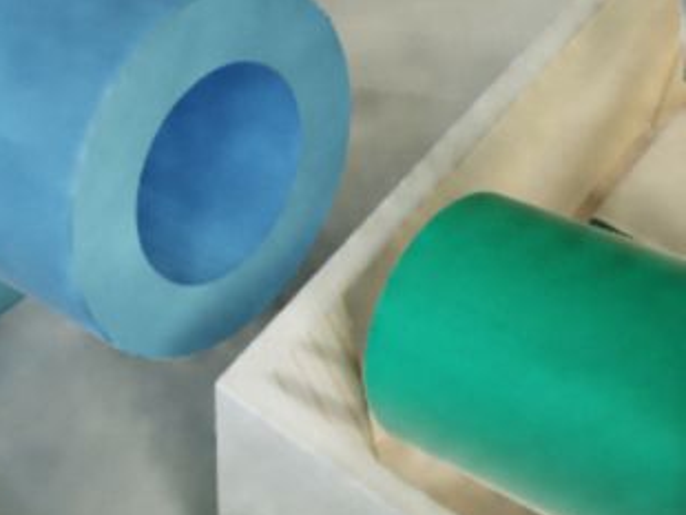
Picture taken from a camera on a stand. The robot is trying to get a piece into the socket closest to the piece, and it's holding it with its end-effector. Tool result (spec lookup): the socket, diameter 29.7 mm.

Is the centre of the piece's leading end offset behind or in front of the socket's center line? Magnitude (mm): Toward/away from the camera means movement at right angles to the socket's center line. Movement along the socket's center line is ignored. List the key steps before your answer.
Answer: Leading end at [445, 315], socket at [222, 175]
Gap along the axis ≈ 38.0 mm
Pushed straight in, it lands at [182, 197]
Its miss has a component of 26.9 px toward the viewer
Scale that way ≈ 5.04 px/mm
Offset = 26.9 / 5.04 = 5.3 mm
=> In front, 5.3 mm

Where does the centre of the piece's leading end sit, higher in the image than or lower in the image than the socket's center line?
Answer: Lower

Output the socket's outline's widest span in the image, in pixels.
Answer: 237 px

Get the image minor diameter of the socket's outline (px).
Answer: 147 px

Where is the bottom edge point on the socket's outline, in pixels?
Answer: [174, 283]

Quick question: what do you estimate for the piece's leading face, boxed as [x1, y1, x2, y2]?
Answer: [360, 189, 523, 436]

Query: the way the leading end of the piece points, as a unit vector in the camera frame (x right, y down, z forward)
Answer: [-0.61, -0.29, 0.73]

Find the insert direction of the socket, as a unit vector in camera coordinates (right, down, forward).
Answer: [-0.61, -0.31, 0.73]
